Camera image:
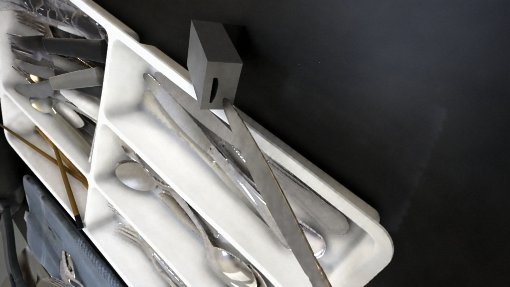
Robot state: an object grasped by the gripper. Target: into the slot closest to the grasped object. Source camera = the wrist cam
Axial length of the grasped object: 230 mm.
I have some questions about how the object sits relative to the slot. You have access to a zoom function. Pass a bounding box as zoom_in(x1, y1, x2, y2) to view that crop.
zoom_in(170, 50, 310, 190)
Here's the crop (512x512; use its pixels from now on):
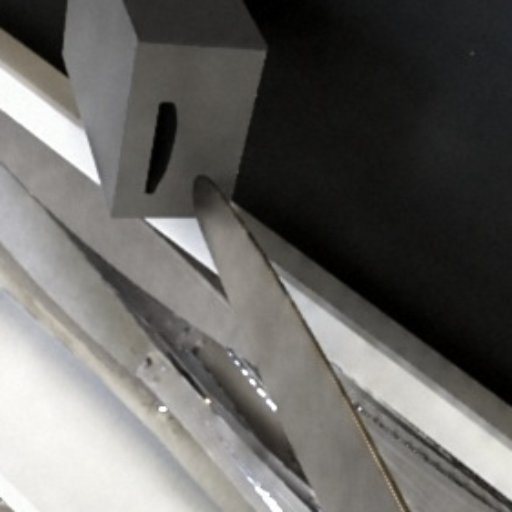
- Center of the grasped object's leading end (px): (195, 183)
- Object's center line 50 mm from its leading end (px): (302, 380)
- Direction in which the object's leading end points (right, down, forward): [-0.37, -0.65, 0.66]
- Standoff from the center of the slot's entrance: 2.4 mm
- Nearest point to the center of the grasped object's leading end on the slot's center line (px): (165, 157)
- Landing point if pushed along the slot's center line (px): (191, 175)

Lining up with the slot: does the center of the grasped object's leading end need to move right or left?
Left

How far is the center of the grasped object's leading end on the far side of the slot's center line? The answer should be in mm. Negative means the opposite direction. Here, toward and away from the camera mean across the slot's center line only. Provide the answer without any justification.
7.3

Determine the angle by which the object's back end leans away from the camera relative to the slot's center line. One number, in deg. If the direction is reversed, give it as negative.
-2

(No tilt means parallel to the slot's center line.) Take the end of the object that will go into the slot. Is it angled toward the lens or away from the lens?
Away from the lens

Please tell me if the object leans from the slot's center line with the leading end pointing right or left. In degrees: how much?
Left, 5 deg
